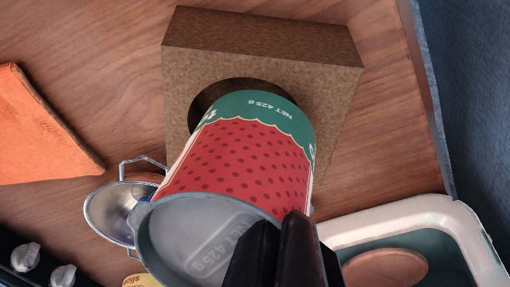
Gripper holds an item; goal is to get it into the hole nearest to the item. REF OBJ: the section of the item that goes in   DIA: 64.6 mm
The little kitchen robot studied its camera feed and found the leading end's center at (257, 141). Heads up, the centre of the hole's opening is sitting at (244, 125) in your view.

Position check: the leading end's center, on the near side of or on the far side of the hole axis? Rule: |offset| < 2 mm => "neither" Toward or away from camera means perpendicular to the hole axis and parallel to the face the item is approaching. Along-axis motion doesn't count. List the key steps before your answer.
Leading end at (257, 141), hole at (244, 125)
Gap along the axis ≈ 12.8 mm
Pushed straight in, it lands at (257, 127)
Its miss has a component of 1.5 px to the far side
Scale that way ≈ 1.33 px/mm
Offset = 1.5 / 1.33 = 1.1 mm
Answer: neither

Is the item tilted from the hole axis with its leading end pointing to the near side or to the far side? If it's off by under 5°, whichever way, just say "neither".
far side

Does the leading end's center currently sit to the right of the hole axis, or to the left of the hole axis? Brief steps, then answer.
Leading end at (257, 141), hole at (244, 125)
Gap along the axis ≈ 12.8 mm
Pushed straight in, it lands at (257, 127)
Its miss has a component of 12.6 px right
Scale that way ≈ 1.73 px/mm
Offset = 12.6 / 1.73 = 7.3 mm
Answer: right

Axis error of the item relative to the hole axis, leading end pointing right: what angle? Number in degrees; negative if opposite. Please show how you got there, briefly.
Leading end at (257, 141)
50 mm back along its center line: (236, 203)
If it were straight, that would be at (257, 216)
The difference has a component of 21.3 px left
At about 2.24 px/mm, that's 21.3 / 2.24 = 9.5 mm
Its tail end leans asin(9.5 / 50) = 11° that way, so its leading end points right
Answer: 11
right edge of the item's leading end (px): (315, 149)
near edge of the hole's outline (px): (244, 76)
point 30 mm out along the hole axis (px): (243, 162)
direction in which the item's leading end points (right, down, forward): [0.19, -0.55, 0.82]
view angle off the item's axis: 35°
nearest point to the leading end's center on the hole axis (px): (244, 140)
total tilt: 14°
